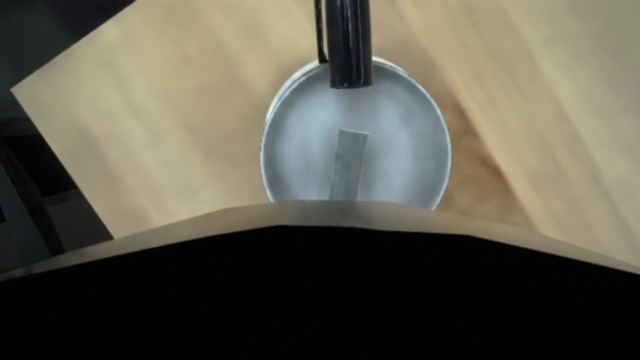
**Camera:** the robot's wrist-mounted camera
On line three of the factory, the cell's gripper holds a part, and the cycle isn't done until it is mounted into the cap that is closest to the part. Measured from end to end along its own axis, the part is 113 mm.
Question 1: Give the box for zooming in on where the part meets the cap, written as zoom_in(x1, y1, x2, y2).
zoom_in(300, 50, 460, 210)
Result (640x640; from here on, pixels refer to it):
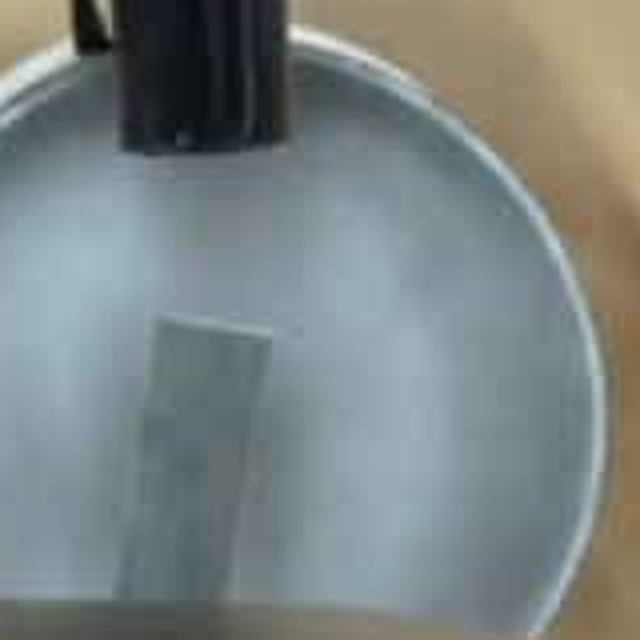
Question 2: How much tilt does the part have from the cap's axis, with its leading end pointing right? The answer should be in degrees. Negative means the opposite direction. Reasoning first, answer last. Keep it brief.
Leading end at x=214, y=324
10 mm back along its center line: x=194, y=456
If it were straight, that would be at x=221, y=457
The difference has a component of 27.2 px left
At about 13.27 px/mm, that's 27.2 / 13.27 = 2.0 mm
Its rear end leans asin(2.0 / 10) = 12° that way, so its leading end points right
Answer: 12
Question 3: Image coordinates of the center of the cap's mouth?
x=206, y=150
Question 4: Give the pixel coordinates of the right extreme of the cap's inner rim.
x=277, y=146
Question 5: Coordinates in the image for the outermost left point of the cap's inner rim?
x=136, y=154
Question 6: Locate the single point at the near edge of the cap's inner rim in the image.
x=206, y=147
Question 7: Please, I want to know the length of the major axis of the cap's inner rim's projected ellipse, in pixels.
139
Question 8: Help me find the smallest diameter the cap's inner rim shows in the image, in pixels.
5
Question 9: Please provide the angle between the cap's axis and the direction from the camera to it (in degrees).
88
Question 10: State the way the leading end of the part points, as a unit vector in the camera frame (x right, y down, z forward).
[0.15, -0.98, -0.16]
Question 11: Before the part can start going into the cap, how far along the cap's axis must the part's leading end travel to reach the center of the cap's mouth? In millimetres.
12.9 mm
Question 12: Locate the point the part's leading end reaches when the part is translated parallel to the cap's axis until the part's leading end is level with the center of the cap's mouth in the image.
x=206, y=150
